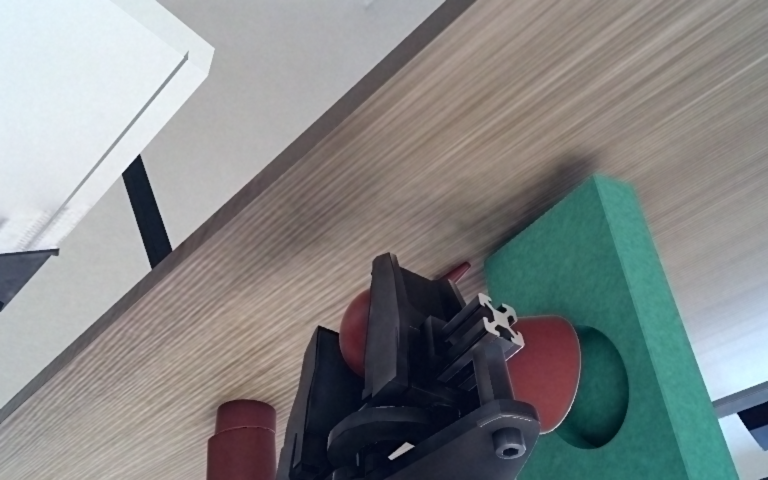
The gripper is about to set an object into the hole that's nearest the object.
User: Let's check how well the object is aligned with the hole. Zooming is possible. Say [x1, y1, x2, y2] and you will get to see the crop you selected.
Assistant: [330, 70, 740, 480]
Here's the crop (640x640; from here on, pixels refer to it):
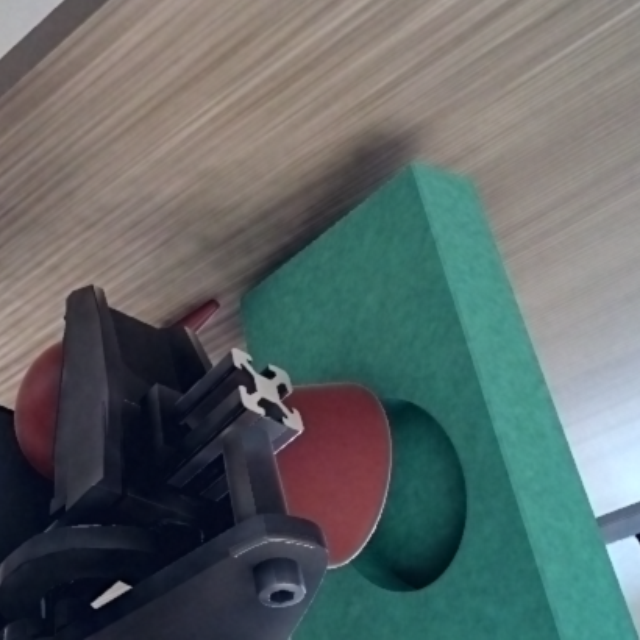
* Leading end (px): (344,474)
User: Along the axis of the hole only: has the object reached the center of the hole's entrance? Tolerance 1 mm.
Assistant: No
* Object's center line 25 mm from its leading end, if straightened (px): (244,464)
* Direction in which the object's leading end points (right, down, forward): [0.95, 0.28, 0.09]
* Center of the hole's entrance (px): (388,491)
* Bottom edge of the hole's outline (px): (388,590)
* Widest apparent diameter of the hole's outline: 195 px
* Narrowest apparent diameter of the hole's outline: 139 px
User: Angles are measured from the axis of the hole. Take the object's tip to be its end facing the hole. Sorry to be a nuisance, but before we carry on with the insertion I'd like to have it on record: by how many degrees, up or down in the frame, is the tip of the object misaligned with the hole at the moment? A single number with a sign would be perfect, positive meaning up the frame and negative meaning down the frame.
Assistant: -9°
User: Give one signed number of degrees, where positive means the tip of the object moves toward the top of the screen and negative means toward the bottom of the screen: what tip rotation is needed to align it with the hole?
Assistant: 9
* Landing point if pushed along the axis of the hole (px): (388,479)
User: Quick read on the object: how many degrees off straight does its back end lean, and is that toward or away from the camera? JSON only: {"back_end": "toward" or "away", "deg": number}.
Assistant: {"back_end": "away", "deg": 13}
